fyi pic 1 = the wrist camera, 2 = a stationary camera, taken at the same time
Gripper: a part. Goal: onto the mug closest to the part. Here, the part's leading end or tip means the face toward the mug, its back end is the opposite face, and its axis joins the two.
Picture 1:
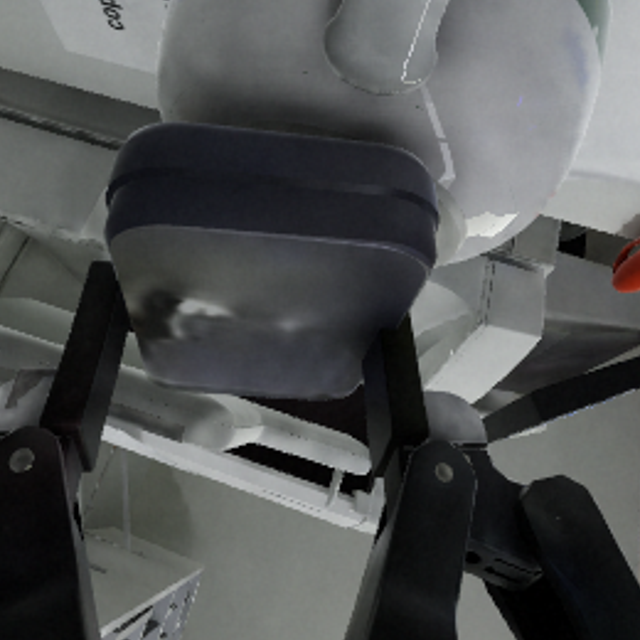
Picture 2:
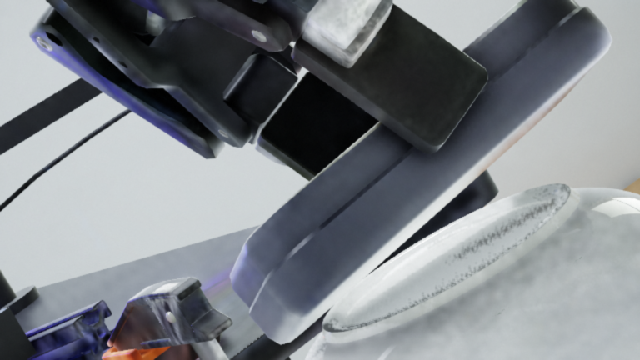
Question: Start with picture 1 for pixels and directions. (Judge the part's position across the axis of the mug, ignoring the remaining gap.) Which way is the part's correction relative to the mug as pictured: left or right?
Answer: Right
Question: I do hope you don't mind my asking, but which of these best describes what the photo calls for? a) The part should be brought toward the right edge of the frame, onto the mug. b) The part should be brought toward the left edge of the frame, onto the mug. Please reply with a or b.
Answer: a
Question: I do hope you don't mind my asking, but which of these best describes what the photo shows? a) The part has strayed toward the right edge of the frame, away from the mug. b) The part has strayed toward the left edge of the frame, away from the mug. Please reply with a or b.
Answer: b
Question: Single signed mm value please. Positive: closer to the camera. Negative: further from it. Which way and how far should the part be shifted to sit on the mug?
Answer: 4
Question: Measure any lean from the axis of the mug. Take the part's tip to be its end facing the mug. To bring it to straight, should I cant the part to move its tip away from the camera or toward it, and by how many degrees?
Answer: Tip toward the camera, 8.8°
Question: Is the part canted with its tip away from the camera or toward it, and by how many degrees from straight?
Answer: Tip away from the camera, 8.8°
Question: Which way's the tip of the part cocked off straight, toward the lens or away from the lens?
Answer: Away
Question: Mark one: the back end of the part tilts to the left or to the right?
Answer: right
